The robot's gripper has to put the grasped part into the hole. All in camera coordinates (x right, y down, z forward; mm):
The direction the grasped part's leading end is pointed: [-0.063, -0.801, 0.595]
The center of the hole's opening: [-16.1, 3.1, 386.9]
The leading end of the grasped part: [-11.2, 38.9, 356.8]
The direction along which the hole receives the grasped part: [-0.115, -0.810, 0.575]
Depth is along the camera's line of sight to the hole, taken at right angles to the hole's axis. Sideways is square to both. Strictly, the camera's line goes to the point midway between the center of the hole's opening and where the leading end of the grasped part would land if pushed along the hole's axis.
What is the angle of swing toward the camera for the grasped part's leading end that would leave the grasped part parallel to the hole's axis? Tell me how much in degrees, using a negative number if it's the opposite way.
1
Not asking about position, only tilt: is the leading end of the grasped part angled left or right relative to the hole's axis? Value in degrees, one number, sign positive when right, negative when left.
3
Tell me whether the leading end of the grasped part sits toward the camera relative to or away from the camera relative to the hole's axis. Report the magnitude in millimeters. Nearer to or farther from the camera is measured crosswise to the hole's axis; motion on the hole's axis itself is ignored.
4 mm toward
